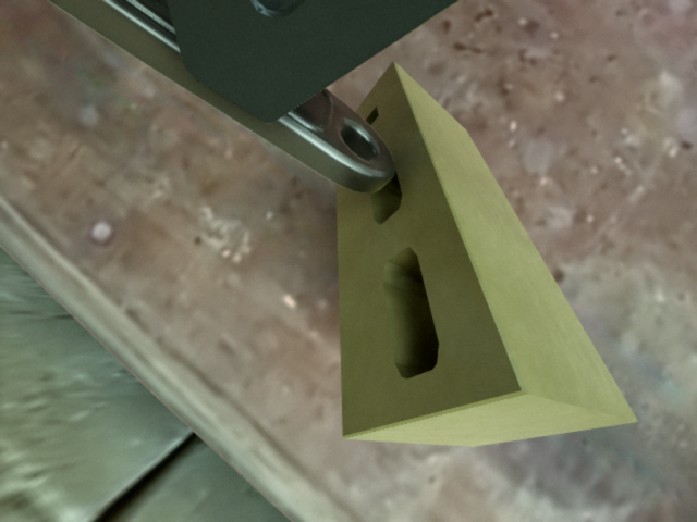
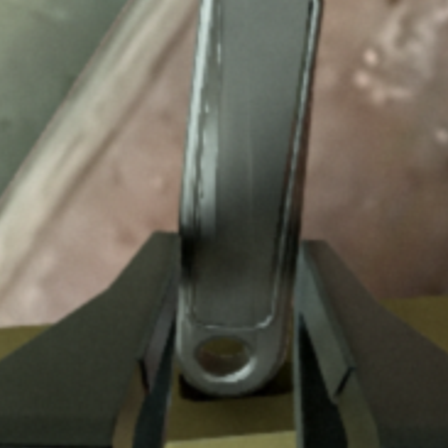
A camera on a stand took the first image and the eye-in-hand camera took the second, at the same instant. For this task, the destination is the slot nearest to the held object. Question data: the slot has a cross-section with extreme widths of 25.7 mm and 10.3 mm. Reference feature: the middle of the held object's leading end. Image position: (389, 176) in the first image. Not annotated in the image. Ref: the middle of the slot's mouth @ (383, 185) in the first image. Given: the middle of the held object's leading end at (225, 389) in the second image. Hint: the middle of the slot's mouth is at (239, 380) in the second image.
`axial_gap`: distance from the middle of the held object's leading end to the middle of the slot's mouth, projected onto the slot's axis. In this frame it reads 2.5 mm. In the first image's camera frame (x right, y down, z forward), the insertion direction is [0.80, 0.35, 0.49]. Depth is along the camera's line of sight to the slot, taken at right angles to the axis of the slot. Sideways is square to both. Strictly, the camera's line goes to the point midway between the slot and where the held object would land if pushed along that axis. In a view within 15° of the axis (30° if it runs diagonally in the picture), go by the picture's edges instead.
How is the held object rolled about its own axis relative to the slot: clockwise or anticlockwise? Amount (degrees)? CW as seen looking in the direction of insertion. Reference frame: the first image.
Clockwise, 5°

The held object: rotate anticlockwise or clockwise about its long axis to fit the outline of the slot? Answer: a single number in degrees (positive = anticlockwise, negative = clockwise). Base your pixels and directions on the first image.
5

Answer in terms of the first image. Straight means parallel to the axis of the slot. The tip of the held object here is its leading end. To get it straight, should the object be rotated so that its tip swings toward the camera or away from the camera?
Away from the camera

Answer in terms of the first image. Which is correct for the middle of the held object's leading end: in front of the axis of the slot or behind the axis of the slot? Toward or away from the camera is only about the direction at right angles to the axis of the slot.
In front

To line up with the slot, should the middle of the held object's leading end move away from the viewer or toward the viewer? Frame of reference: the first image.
Away

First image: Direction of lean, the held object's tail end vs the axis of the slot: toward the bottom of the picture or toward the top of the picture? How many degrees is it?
Up, 1°
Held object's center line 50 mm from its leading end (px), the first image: (178, 25)
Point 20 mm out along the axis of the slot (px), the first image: (321, 144)
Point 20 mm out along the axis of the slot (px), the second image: (239, 311)
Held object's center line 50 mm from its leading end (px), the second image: (243, 195)
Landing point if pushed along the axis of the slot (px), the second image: (225, 397)
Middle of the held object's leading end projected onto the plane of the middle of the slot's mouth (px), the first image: (396, 180)
